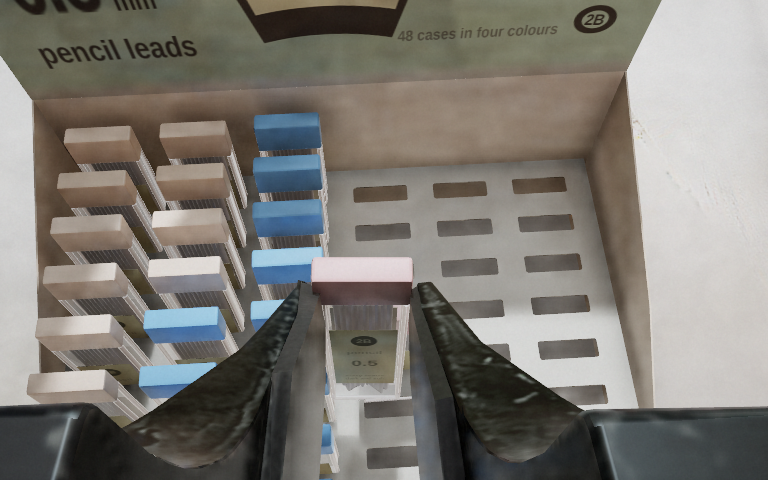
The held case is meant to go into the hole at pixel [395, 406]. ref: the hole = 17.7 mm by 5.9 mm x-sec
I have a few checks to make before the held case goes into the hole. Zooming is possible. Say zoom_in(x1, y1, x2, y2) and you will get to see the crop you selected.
zoom_in(250, 230, 480, 460)
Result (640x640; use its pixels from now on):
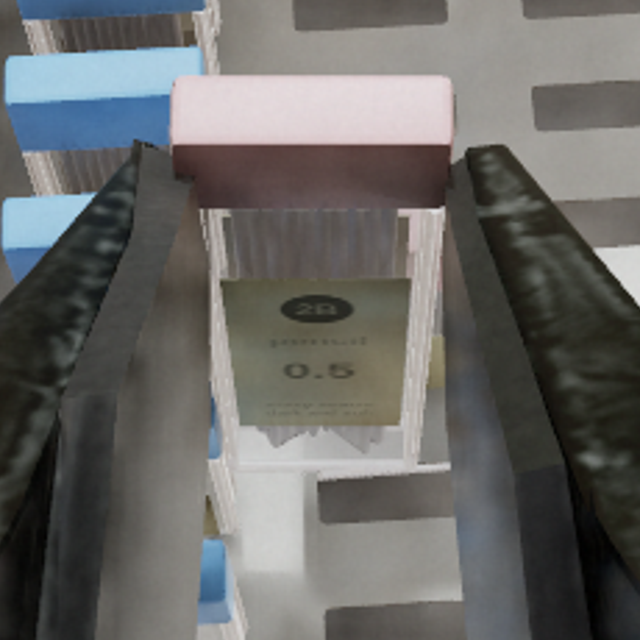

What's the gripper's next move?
Turn the held case 3° counterclockwise, as seen from its top. Shift the held case 8 mm right. Then slide it straight in.

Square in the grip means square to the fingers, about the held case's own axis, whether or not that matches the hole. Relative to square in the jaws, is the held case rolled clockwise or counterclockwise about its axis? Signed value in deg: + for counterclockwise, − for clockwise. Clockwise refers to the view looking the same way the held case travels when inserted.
-1

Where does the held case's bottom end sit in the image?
(321, 445)

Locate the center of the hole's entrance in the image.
(403, 492)

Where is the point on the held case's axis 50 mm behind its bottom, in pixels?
(315, 245)

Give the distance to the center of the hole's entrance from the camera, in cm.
22.5 cm

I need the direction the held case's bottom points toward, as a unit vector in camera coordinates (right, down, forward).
[-0.01, 0.47, 0.88]

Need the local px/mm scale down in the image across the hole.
9.7

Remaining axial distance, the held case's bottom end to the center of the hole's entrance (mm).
Unclear when looking along the axis: probably 1 to 24 mm. A look from the side would help.

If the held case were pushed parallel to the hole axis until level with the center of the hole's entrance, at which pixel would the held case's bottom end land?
(324, 495)
